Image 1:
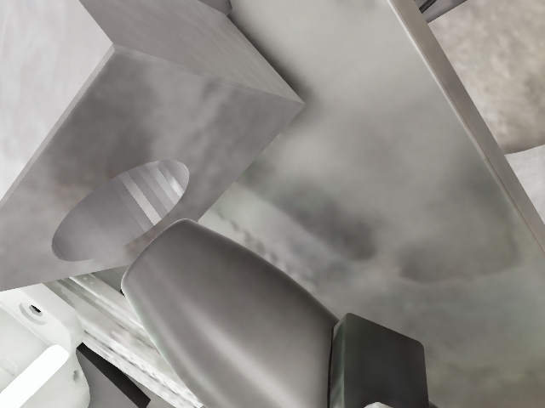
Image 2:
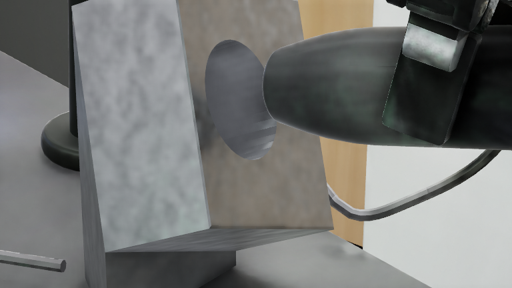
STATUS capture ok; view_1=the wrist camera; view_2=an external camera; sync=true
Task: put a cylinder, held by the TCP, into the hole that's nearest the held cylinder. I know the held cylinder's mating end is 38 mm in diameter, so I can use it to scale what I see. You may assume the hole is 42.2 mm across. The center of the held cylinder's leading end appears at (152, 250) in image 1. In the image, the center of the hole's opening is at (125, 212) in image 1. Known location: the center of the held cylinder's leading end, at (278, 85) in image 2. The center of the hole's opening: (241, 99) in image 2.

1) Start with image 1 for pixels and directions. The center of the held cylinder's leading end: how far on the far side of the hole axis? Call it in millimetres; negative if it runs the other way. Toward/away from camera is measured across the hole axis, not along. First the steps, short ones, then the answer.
Image 1: leading end at (152, 250), hole at (125, 212)
Image 2: leading end at (278, 85), hole at (241, 99)
Let g be the gap along the axis, d the offset away from image 1's camera, and s the offset to the right in image 1
s ≈ 0.2 mm
In image 1 it looks 12.3 mm out along the axis: 0.91 g + 0.41 d = 12.3
In image 2 it looks 13.1 mm out along the axis: 0.84 g - 0.4 d + 0.36 s = 13.1
Solving: g = 14.5 mm, d = -2.2 mm
Answer: -2.2
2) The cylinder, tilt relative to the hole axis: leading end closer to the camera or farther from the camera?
Closer
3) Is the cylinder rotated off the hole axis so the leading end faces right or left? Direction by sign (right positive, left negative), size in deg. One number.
-11
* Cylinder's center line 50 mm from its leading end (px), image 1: (294, 380)
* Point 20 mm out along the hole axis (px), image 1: (165, 269)
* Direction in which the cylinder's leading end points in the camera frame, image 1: [-0.75, -0.66, 0.08]
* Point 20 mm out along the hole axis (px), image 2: (290, 86)
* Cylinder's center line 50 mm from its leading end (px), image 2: (413, 86)
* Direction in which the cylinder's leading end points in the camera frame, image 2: [-0.87, -0.02, 0.49]
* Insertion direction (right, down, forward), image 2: [-0.81, 0.21, 0.54]
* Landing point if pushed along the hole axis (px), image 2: (243, 94)
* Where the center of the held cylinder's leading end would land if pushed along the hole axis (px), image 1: (123, 209)
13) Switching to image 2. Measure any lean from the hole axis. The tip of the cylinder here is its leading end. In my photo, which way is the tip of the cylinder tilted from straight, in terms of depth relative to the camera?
Toward the camera
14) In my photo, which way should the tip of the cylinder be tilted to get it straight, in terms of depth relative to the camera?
Away from the camera
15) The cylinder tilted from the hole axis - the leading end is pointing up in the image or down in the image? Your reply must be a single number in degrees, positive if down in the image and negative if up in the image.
-14
